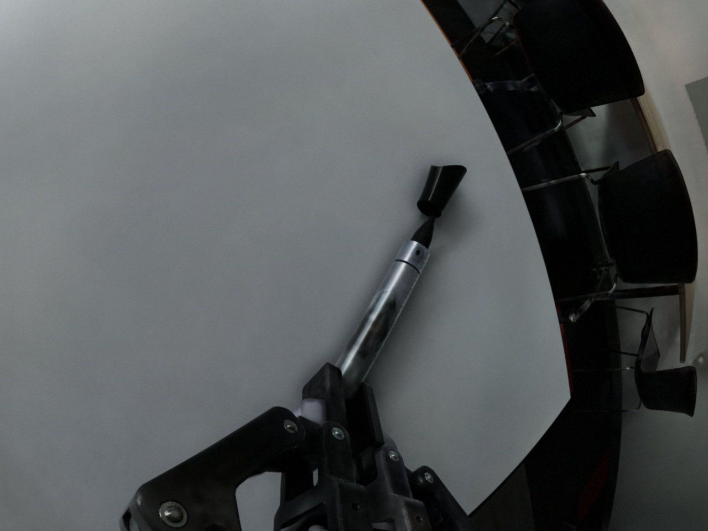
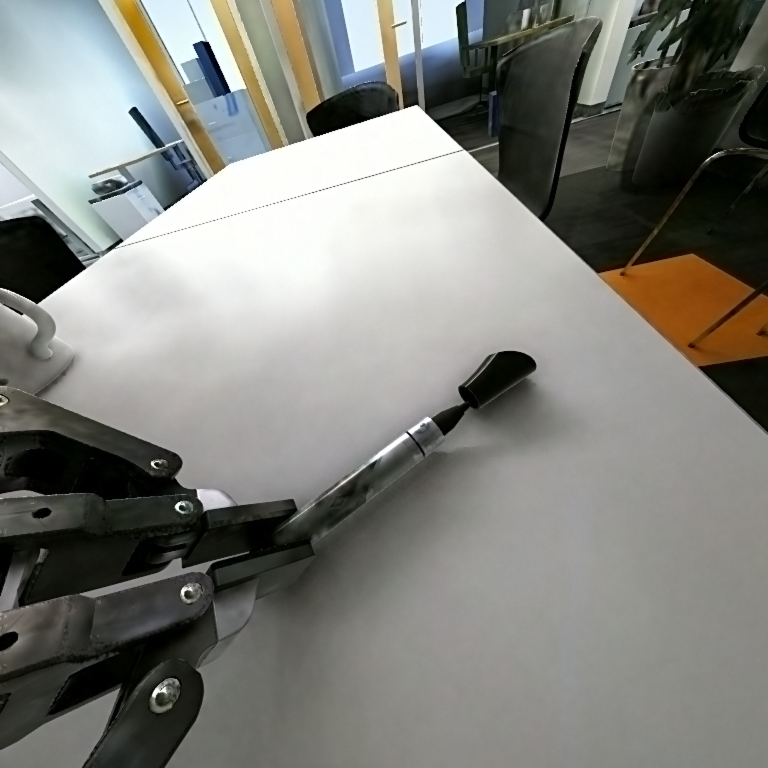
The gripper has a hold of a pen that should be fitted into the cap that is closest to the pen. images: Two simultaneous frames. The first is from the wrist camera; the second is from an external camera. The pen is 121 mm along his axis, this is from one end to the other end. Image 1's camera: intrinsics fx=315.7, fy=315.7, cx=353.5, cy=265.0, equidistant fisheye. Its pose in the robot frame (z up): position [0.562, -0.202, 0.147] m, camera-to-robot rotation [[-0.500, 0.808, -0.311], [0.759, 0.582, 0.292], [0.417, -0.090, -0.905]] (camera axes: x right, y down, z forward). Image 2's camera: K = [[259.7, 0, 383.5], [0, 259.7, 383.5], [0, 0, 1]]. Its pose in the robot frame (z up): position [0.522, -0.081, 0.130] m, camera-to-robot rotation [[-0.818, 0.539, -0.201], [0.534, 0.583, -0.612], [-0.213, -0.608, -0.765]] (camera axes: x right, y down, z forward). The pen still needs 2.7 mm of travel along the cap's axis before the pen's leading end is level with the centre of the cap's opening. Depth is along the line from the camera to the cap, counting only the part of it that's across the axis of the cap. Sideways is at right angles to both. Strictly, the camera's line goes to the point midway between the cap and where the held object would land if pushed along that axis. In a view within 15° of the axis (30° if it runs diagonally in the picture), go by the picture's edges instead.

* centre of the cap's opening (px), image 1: (429, 208)
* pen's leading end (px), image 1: (433, 215)
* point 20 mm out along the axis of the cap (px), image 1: (414, 236)
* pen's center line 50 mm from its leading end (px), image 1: (394, 290)
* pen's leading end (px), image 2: (469, 402)
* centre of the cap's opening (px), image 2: (468, 397)
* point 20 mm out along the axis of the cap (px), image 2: (439, 419)
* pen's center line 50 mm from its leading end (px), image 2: (392, 461)
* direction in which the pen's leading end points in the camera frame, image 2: [0.81, -0.55, 0.21]
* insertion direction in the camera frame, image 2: [0.81, -0.55, 0.19]
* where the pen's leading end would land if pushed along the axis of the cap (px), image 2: (473, 399)
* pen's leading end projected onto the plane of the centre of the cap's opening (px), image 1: (435, 212)

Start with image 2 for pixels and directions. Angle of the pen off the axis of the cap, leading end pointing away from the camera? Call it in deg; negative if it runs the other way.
+1

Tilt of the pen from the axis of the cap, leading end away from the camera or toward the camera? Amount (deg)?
away, 1°

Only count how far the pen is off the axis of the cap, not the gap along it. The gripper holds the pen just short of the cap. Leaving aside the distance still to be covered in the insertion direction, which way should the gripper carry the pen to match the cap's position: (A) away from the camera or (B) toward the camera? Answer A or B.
A

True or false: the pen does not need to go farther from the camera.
False

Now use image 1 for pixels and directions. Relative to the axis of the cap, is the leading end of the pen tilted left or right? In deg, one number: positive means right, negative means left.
-1
